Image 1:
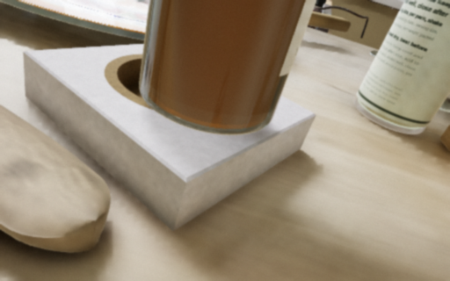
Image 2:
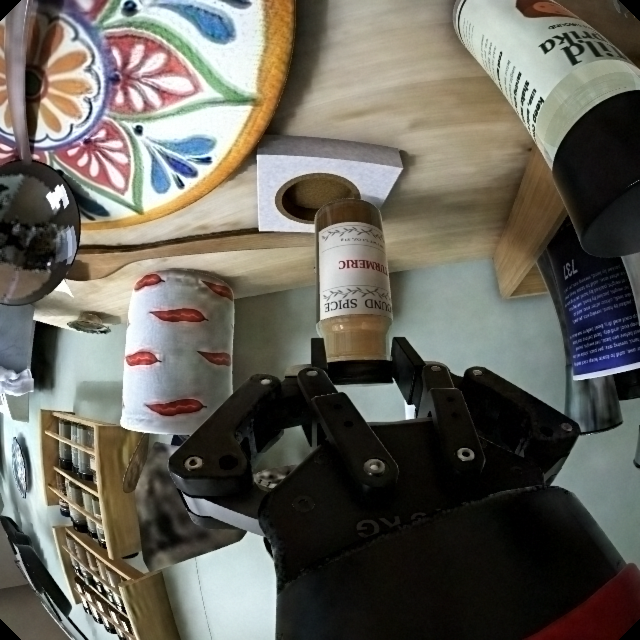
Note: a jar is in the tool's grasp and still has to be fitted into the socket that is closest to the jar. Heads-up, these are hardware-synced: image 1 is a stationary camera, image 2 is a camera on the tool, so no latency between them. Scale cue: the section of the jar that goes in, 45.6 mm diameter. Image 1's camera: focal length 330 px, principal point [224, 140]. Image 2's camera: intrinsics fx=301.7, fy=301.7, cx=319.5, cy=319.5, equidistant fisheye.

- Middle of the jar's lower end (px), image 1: [206, 102]
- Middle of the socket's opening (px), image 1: [179, 82]
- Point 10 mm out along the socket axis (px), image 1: [184, 58]
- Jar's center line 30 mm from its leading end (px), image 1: [228, 11]
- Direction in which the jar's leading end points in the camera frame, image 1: [-0.24, 0.83, 0.50]
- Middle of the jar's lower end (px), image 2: [347, 216]
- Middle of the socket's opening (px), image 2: [317, 201]
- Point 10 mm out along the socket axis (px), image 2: [318, 213]
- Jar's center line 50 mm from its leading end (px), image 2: [352, 283]
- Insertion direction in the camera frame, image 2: [-0.04, -0.96, 0.26]
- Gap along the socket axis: 4.2 mm
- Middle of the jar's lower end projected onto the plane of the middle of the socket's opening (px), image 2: [347, 211]
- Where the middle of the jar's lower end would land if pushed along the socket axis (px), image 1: [203, 112]

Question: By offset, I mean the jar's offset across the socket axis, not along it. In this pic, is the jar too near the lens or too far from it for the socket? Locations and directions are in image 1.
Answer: Too near

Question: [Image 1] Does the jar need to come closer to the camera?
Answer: No.

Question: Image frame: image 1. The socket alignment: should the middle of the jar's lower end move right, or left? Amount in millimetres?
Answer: Left, 11.4 mm

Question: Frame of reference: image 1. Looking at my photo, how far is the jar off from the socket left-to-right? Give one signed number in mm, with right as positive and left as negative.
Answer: +11.4 mm

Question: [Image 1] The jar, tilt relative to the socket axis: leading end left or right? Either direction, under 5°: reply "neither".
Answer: neither

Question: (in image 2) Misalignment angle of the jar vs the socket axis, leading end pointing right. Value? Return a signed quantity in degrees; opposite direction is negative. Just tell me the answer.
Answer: 1

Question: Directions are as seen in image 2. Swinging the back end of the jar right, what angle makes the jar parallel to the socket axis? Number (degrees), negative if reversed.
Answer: 1
